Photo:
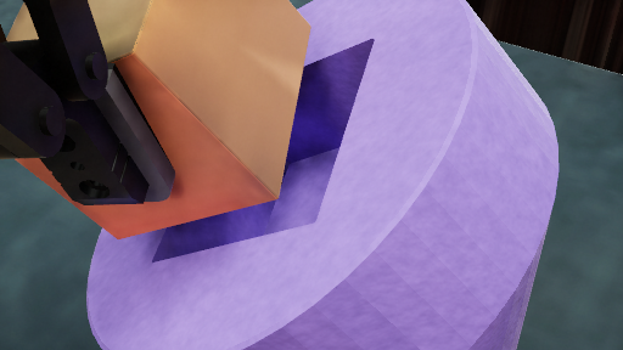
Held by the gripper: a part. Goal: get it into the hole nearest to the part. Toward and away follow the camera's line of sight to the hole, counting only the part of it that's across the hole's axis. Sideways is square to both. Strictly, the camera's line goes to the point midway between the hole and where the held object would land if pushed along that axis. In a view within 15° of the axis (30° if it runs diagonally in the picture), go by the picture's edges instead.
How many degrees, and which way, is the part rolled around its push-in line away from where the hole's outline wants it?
4° counterclockwise.

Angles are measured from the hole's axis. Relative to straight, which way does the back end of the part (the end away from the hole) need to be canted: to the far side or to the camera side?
Far side

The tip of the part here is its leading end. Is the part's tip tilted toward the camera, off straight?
No.

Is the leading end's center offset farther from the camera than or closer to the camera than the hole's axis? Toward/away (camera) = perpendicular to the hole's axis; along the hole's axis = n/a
farther

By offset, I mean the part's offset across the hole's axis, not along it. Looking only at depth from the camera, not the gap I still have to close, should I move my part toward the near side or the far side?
Toward the near side.

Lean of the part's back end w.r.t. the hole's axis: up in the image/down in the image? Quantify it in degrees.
1 deg down

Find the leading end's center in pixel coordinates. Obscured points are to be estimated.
(215, 134)

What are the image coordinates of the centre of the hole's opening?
(262, 152)

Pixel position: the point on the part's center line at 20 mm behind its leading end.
(163, 85)

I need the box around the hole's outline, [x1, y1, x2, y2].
[149, 36, 376, 267]

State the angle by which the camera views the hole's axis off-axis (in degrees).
63

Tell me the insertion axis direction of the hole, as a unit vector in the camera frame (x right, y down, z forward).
[0.61, 0.61, 0.51]

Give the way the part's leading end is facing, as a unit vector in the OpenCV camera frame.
[0.56, 0.54, 0.62]

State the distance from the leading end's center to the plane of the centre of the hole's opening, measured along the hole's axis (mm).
7.1

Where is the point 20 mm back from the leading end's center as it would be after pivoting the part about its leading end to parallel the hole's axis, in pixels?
(160, 81)

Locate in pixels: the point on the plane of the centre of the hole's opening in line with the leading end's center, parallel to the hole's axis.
(234, 151)
